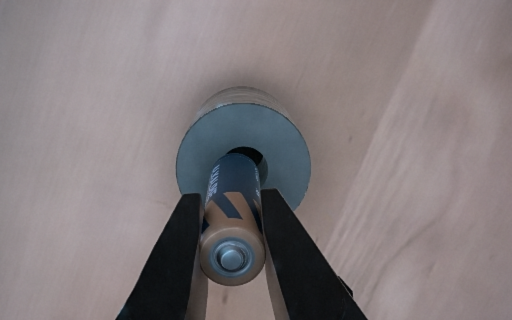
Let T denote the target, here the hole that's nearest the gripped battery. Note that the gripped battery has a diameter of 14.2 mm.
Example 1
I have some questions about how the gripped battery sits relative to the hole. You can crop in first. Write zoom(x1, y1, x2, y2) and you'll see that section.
zoom(140, 100, 310, 270)
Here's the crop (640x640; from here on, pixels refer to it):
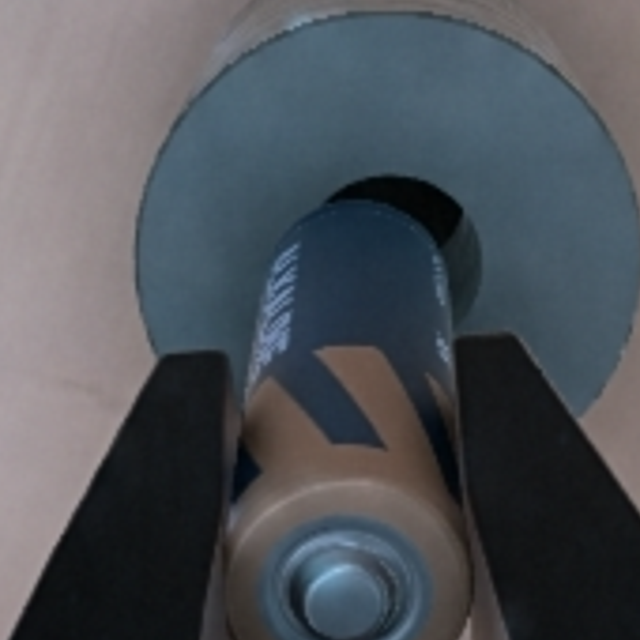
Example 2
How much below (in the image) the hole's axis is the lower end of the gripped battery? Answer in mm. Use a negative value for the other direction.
0
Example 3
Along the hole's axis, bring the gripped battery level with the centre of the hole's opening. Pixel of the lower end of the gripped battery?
[356, 264]
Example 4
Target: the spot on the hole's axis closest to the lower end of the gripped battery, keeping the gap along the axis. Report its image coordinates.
[391, 285]
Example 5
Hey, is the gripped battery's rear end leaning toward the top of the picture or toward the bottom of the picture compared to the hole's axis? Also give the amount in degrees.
5° down
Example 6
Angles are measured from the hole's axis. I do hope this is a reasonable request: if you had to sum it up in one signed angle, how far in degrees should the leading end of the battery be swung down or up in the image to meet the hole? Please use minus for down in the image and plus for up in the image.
-5°
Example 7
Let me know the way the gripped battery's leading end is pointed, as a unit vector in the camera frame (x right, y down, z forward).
[-0.03, -0.32, 0.95]
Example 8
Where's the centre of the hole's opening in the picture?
[390, 265]
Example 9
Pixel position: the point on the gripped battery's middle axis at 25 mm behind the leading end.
[351, 414]
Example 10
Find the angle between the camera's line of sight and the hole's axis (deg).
14
